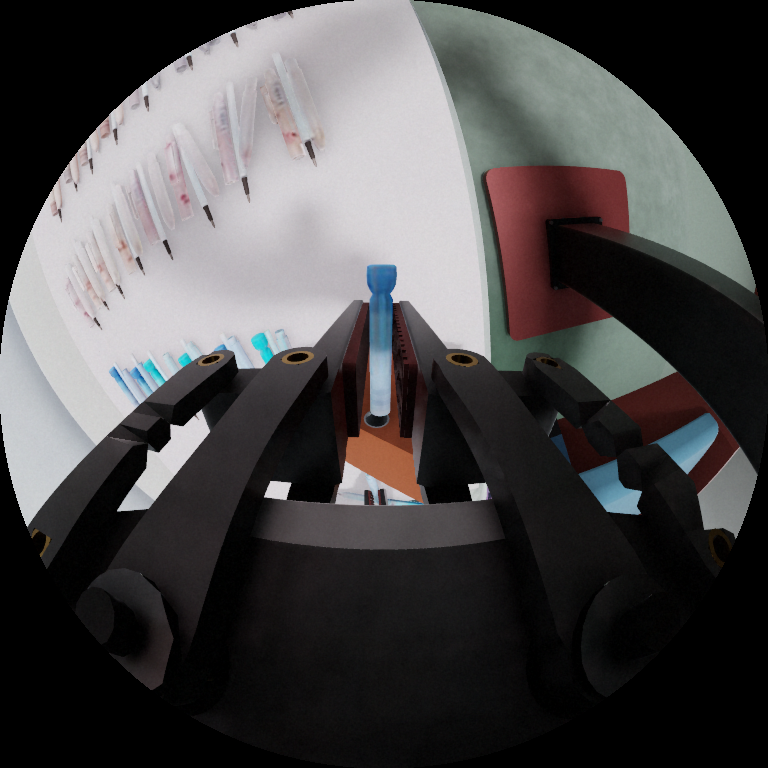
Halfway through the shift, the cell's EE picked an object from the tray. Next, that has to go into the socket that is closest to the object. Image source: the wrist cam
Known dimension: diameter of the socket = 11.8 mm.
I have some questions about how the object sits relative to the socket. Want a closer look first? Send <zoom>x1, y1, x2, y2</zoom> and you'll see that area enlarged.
<zoom>330, 350, 430, 450</zoom>
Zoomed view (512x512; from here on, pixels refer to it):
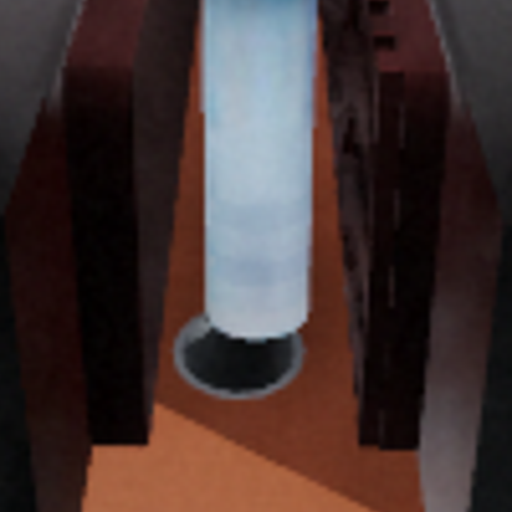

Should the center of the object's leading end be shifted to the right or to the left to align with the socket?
Left

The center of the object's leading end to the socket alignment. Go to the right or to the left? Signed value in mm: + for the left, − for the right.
2

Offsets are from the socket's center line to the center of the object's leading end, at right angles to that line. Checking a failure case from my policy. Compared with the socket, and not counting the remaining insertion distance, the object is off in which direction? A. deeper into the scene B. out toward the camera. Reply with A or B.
A

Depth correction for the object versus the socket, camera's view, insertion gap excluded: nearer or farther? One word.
nearer

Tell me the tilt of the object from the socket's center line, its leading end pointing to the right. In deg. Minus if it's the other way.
0

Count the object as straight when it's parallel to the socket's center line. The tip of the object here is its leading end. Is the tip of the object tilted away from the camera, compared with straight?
No

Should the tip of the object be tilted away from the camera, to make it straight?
Yes

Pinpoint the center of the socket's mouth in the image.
(238, 351)

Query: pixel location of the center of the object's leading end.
(257, 311)

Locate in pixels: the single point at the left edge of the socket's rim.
(181, 350)

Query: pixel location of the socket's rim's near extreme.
(237, 393)

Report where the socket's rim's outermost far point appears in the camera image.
(239, 311)

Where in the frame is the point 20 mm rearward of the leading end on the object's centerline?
(258, 138)

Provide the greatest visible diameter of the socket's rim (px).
113

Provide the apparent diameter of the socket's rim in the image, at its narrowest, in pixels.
80

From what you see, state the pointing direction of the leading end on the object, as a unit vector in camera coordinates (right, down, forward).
[-0.01, 0.90, 0.44]

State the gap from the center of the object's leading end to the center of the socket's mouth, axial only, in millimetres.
2

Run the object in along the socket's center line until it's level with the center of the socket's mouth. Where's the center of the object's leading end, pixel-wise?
(257, 327)

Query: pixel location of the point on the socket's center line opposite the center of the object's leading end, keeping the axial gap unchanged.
(238, 336)
